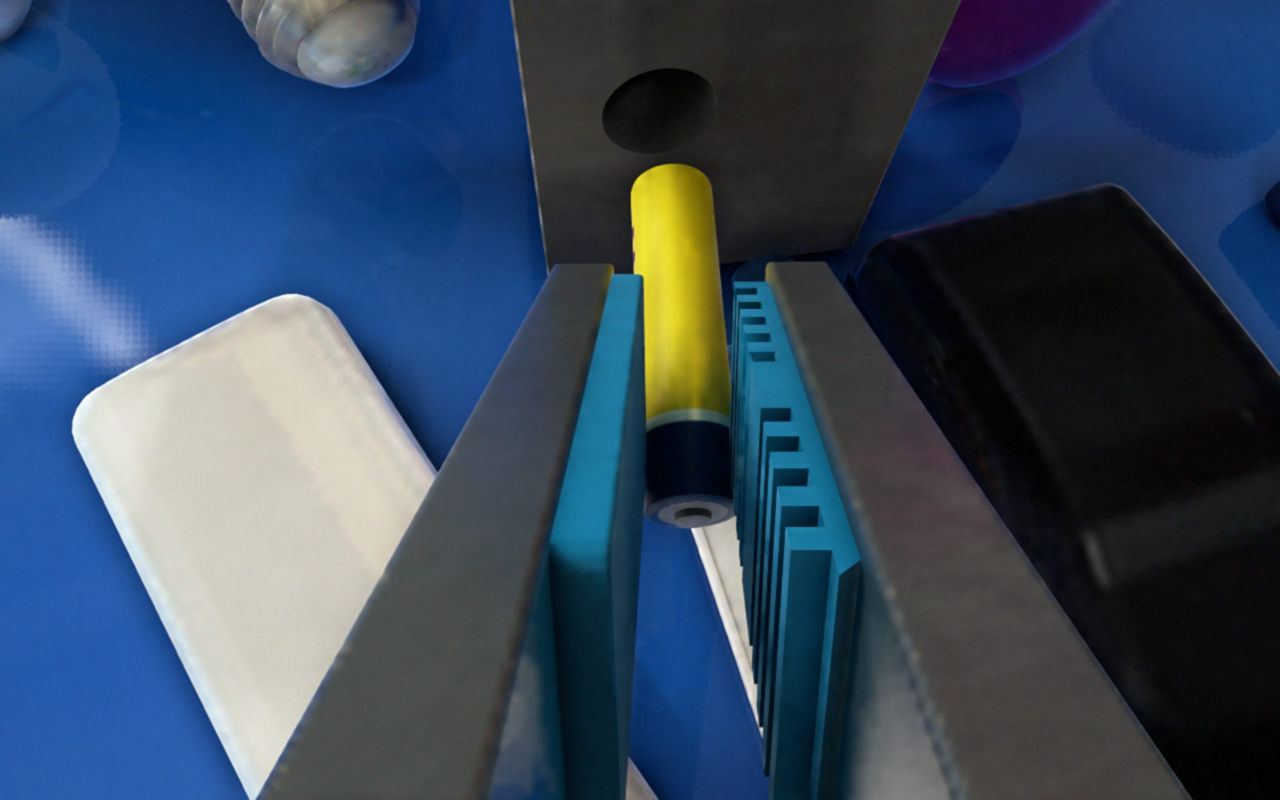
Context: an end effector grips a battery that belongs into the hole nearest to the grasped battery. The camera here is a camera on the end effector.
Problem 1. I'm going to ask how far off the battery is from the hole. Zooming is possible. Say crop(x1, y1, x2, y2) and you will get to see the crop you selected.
crop(450, 0, 980, 530)
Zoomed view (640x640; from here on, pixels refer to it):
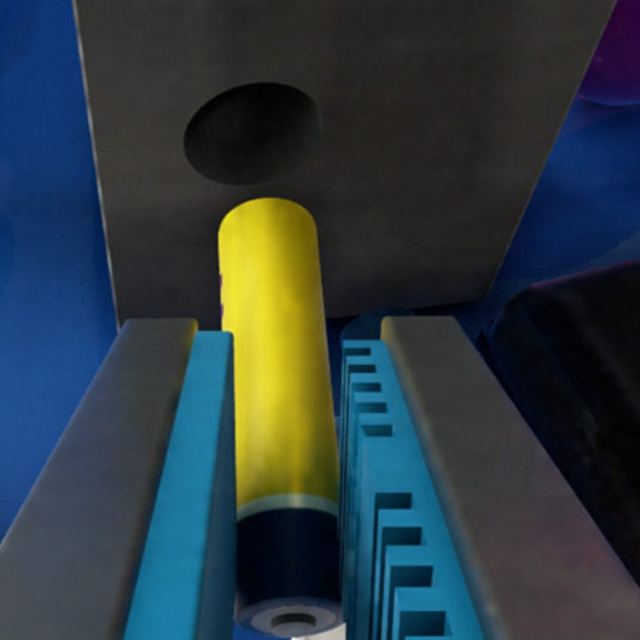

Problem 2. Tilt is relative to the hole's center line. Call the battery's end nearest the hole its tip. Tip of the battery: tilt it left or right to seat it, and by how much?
Left by 6°

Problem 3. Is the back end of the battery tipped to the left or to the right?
left

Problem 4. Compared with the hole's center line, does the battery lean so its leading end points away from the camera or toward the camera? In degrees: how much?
4° away

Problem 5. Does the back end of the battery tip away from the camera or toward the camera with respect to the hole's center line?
Toward

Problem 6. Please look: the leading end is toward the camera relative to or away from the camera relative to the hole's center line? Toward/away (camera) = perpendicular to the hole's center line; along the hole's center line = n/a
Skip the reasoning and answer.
Away

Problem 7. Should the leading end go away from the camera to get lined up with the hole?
No
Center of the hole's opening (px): (253, 137)
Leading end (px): (267, 229)
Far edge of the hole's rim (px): (262, 182)
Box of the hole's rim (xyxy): [183, 82, 322, 185]
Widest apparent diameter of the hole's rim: 142 px
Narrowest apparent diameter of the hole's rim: 99 px
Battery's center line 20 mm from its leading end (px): (277, 390)
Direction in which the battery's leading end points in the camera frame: [-0.03, -0.89, 0.46]
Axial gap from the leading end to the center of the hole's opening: 0.89 cm
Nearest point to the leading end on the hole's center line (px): (267, 204)
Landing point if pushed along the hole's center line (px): (253, 163)
